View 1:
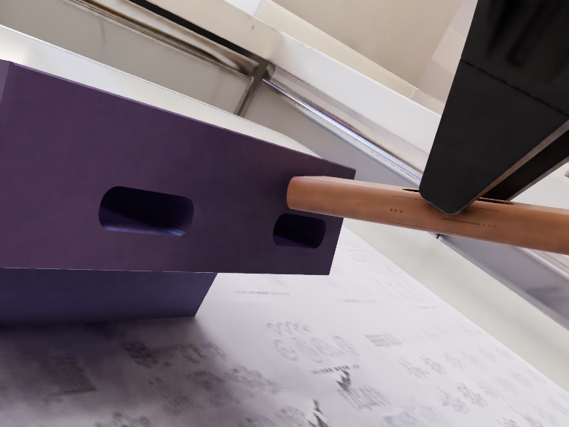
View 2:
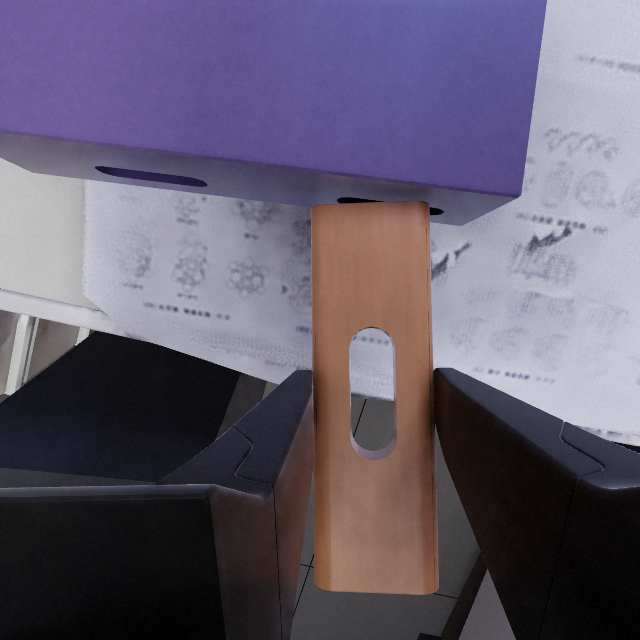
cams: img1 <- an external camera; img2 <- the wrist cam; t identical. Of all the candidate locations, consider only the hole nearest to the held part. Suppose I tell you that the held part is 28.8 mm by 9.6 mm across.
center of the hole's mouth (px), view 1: [300, 231]
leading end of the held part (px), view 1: [309, 191]
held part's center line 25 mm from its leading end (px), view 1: [386, 203]
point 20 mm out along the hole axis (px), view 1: [353, 248]
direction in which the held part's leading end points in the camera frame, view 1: [-0.87, -0.15, 0.47]
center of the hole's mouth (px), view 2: [390, 206]
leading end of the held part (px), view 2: [369, 208]
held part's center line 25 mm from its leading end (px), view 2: [371, 309]
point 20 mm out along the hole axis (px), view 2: [381, 279]
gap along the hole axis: 4.0 mm
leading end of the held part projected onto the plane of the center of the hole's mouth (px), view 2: [371, 192]
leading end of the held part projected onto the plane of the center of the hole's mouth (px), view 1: [298, 189]

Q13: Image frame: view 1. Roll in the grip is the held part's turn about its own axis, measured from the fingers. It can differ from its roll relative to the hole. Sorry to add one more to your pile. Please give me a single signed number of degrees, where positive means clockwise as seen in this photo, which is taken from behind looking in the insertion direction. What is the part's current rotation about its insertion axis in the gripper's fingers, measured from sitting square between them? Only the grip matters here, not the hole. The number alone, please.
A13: -6

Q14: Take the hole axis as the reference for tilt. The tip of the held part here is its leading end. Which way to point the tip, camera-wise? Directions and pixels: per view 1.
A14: Away from the camera.

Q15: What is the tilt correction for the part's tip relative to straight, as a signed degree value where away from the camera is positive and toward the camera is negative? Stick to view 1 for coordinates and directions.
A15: +7°

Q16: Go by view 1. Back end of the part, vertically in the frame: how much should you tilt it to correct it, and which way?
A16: 6°, down

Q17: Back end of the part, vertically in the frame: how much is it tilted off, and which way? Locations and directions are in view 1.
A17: 6°, up

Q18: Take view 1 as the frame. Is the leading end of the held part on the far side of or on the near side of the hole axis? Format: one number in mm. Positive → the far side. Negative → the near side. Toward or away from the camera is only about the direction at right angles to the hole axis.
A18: -7.8

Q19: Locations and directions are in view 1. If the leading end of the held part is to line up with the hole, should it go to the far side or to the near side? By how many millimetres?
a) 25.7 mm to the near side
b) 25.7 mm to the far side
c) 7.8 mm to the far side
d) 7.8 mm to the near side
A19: c

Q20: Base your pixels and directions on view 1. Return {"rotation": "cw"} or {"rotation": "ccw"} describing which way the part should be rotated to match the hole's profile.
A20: {"rotation": "cw"}

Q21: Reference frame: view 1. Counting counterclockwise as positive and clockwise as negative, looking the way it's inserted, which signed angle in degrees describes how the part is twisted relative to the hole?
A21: 7°

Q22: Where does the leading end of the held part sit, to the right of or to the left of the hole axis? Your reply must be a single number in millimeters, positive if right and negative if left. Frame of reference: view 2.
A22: -5.3
